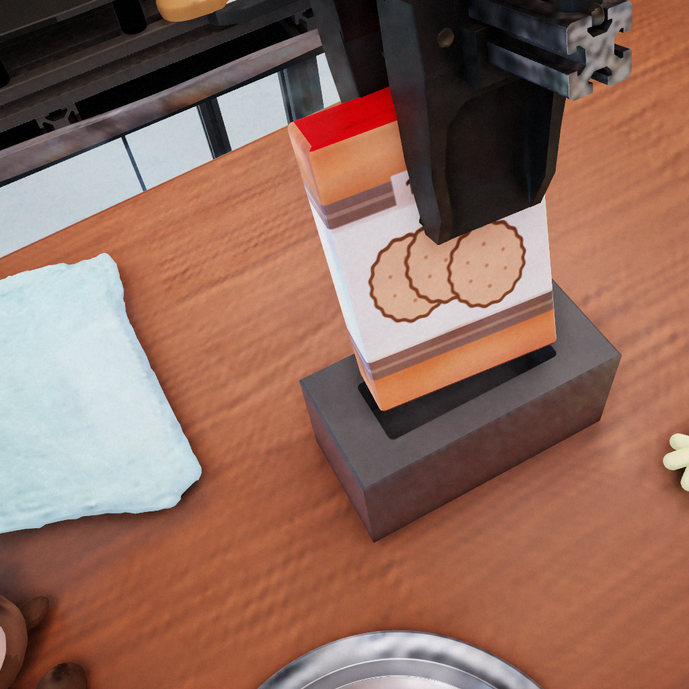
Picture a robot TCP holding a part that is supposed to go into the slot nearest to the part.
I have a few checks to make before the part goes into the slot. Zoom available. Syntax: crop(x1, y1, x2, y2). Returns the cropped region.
crop(270, 140, 680, 550)
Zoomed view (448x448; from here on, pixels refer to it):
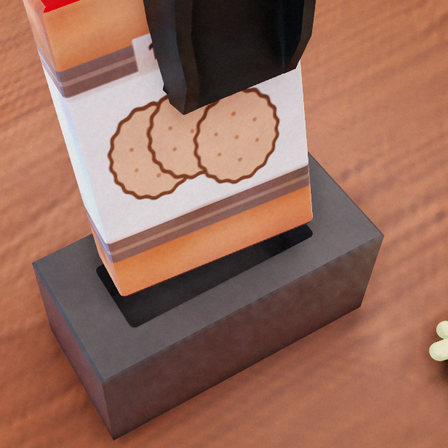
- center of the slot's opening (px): [204, 251]
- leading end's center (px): [204, 240]
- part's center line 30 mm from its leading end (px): [185, 136]
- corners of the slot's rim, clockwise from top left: [93, 268], [269, 181], [315, 234], [132, 329]
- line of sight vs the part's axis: 48°
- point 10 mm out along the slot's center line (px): [204, 228]
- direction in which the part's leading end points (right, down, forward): [0.23, 0.74, 0.63]
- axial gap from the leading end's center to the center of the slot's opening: 4.1 mm
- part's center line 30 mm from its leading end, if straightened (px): [206, 160]
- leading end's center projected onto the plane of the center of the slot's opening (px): [204, 250]

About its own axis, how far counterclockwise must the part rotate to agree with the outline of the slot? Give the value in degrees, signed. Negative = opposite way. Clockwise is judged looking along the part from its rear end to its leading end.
7

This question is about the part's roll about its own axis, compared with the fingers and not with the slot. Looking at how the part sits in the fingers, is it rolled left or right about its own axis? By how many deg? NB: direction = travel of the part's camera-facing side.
left, 6°

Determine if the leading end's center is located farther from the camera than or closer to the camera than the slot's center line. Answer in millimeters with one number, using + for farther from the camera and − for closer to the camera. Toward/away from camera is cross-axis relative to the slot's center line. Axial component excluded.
0.5

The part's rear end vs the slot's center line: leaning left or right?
left

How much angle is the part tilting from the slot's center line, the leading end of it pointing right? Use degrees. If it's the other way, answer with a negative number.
9

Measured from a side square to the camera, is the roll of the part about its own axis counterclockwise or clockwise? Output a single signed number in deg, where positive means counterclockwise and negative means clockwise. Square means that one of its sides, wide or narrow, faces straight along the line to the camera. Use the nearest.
17

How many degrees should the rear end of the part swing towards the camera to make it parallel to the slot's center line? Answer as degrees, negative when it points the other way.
14

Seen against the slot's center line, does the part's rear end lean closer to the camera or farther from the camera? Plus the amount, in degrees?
farther, 14°
